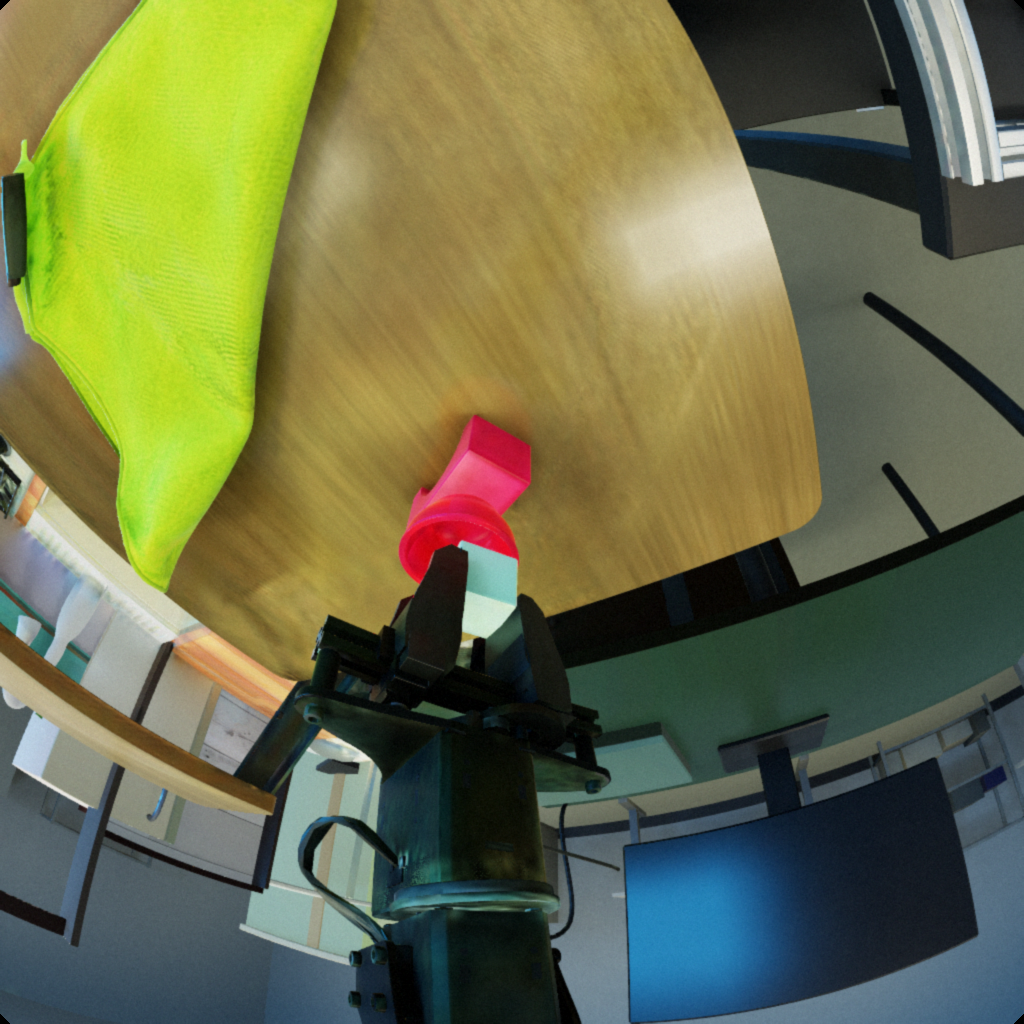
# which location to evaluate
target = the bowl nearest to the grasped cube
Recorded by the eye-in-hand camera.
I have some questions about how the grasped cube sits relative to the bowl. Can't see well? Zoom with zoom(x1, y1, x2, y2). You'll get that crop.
zoom(340, 420, 620, 700)
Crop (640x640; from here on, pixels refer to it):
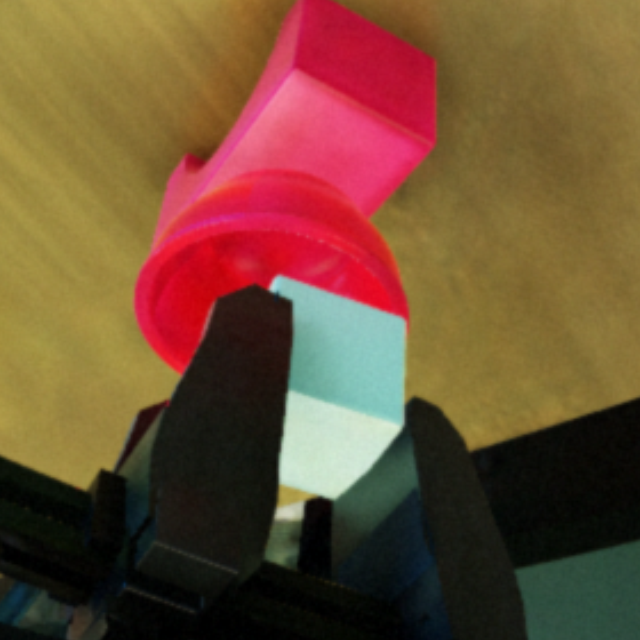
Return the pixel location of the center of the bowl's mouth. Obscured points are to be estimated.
[270, 321]
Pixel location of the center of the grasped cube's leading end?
[315, 337]
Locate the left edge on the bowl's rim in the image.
[146, 306]
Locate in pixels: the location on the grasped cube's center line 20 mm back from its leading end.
[306, 431]
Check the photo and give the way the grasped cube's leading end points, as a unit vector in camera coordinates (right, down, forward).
[0.02, -0.66, 0.75]
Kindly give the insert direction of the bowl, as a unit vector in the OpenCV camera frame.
[0.03, -0.67, 0.74]
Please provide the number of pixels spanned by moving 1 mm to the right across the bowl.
5.9
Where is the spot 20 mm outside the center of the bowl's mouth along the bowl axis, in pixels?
[257, 415]
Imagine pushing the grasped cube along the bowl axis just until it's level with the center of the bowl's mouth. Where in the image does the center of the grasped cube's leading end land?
[316, 326]
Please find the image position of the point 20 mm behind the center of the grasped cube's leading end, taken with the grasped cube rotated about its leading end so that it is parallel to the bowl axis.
[306, 433]
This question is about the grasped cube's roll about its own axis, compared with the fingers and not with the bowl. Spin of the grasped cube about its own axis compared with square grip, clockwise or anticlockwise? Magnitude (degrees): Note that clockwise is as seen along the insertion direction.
anticlockwise, 8 degrees
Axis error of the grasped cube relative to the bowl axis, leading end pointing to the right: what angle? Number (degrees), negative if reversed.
0
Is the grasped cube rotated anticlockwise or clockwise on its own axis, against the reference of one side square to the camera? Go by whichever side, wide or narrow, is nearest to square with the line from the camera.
clockwise
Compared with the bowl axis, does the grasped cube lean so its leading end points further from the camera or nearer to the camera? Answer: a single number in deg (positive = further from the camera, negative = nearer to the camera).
1
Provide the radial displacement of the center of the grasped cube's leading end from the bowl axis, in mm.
8 mm
